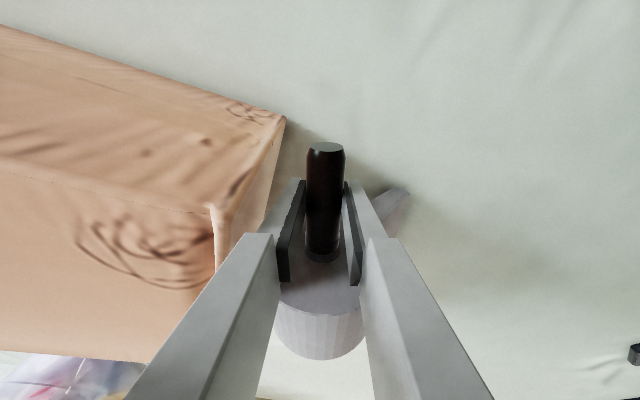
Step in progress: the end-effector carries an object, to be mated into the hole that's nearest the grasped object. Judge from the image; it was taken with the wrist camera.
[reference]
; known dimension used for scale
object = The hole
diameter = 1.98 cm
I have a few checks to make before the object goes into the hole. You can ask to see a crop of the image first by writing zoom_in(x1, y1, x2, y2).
zoom_in(240, 110, 420, 290)
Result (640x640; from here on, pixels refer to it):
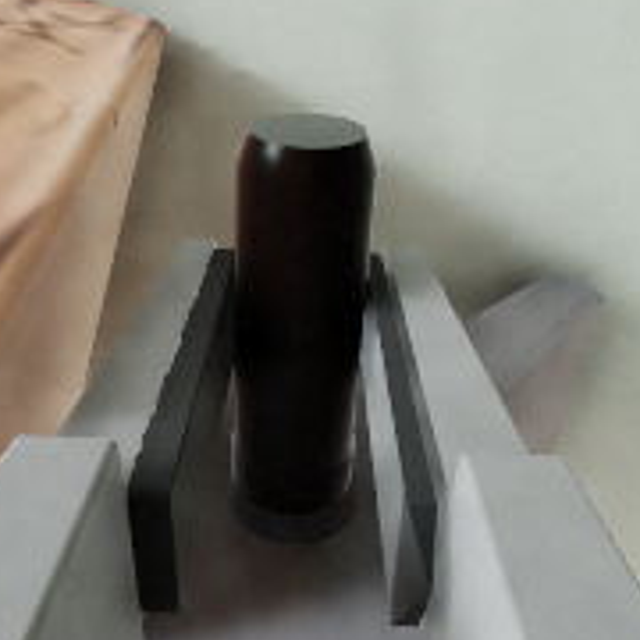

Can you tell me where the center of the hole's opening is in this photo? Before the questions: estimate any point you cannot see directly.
(294, 488)

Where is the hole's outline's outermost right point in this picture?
(361, 491)

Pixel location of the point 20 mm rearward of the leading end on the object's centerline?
(297, 349)

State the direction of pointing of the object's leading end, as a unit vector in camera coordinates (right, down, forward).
[-0.03, 0.84, 0.53]

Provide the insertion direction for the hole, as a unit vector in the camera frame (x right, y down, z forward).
[-0.02, 0.83, 0.56]

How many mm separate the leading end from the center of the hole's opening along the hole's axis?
7.5 mm

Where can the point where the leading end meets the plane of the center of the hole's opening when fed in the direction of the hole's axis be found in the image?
(290, 505)

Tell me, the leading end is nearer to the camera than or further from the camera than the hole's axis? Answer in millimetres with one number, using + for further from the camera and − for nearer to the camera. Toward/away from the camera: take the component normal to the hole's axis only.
-3.2

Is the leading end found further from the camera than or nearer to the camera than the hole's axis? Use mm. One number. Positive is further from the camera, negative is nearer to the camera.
-3.2

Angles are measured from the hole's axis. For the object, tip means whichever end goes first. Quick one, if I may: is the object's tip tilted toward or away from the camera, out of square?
Toward

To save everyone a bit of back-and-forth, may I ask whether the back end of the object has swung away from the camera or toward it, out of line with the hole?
Away
